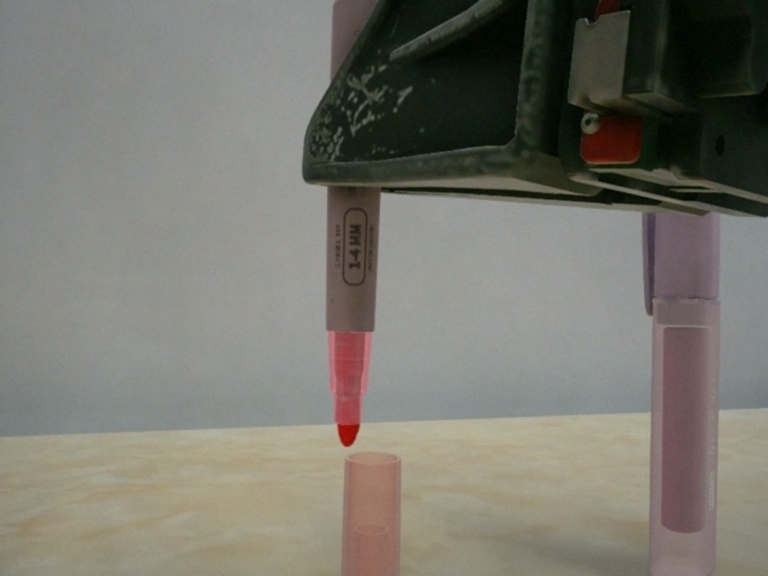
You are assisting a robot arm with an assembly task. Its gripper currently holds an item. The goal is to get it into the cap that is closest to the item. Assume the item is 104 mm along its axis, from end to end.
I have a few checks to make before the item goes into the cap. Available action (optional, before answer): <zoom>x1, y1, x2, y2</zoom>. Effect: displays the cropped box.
<zoom>270, 350, 430, 510</zoom>
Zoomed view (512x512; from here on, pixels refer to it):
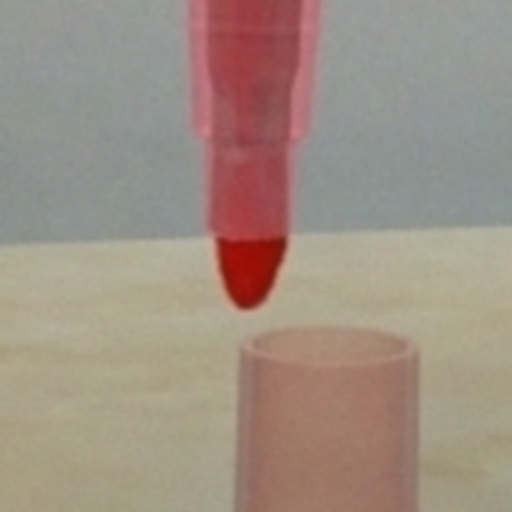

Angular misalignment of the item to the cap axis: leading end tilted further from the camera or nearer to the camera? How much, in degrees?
0°
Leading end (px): (246, 311)
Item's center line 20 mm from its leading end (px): (254, 27)
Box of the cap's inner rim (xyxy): [252, 327, 407, 361]
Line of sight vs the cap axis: 77°
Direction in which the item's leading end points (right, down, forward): [-0.03, 1.00, -0.01]
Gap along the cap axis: 2 mm
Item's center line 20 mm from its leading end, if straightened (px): (252, 27)
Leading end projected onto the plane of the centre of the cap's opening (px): (245, 335)
